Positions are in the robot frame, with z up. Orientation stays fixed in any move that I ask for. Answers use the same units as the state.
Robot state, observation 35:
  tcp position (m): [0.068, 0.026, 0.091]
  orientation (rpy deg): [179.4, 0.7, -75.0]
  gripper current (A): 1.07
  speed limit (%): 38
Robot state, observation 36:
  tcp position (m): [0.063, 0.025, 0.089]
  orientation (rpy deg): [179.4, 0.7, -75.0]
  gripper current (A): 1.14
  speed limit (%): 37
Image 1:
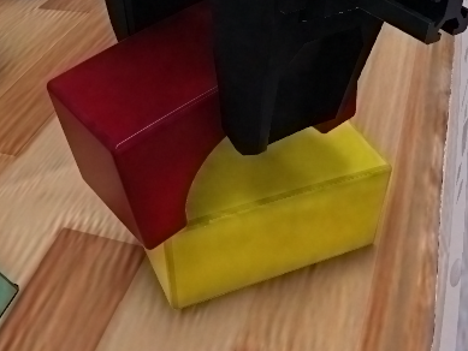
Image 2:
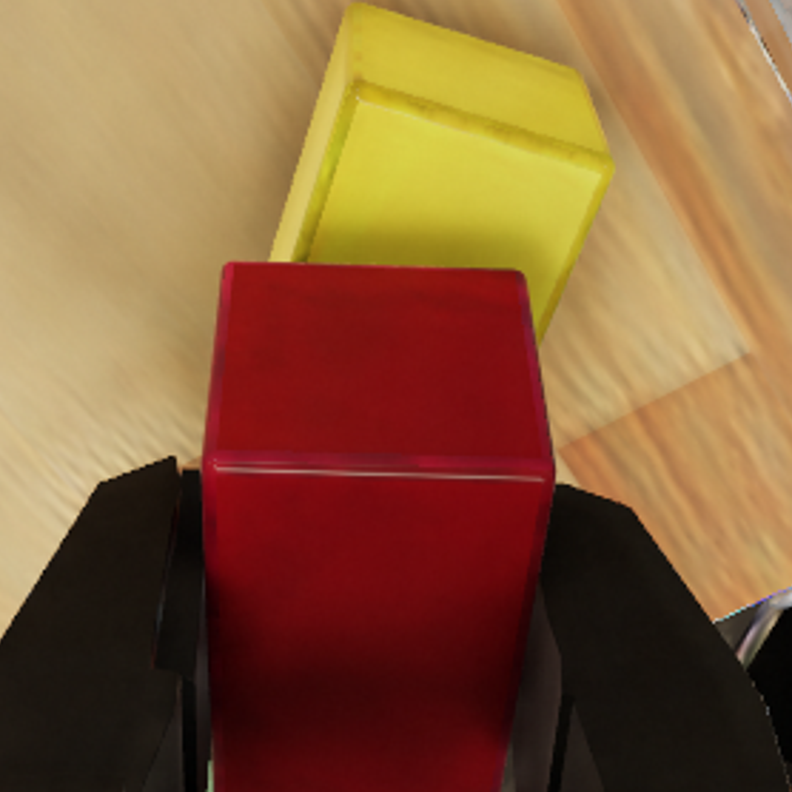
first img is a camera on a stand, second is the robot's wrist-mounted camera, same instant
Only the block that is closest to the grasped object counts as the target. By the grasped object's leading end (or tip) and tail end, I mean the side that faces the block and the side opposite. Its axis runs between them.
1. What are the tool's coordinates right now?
[0.063, 0.025, 0.089]
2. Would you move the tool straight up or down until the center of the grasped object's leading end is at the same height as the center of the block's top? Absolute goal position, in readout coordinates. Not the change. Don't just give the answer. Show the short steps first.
Now at [0.063, 0.025, 0.089]
Move by [0.000, 0.000, -0.007]
x: 0.063 + 0.000 = 0.063
y: 0.025 + 0.000 = 0.025
z: 0.089 - 0.007 = 0.082
Final answer: [0.063, 0.025, 0.082]
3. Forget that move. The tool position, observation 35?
[0.068, 0.026, 0.091]
